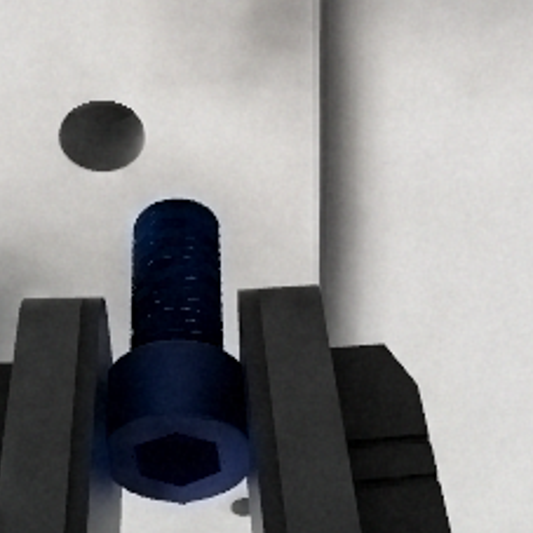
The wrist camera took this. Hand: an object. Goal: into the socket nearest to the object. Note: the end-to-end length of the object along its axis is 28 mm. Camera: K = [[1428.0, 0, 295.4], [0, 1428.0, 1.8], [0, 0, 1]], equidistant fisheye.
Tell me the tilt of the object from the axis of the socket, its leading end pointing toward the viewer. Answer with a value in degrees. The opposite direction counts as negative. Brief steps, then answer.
If it were straight, the object would be seen about 39° from end-on
It's seen about 44° from end-on
Its rear end leans 44 - 39 = 5° away from the viewer, so its leading end points toward the viewer
Final answer: 5
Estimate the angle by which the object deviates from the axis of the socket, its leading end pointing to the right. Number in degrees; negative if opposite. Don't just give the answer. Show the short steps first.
Leading end at (176, 225)
20 mm back along its center line: (177, 385)
If it were straight, that would be at (183, 372)
The difference has a component of 5.8 px to the left
At about 11.72 px/mm, that's 5.8 / 11.72 = 0.5 mm
Its rear end leans asin(0.5 / 20) = 1° that way, so its leading end points to the right
Final answer: 1
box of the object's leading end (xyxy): [133, 194, 219, 256]
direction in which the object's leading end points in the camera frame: [-0.07, -0.57, 0.82]
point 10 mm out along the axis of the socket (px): (100, 195)
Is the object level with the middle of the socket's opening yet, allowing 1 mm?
no
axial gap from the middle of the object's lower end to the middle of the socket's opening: 15.1 mm
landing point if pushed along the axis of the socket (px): (172, 135)
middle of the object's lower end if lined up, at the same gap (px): (100, 227)
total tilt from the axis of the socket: 5 degrees
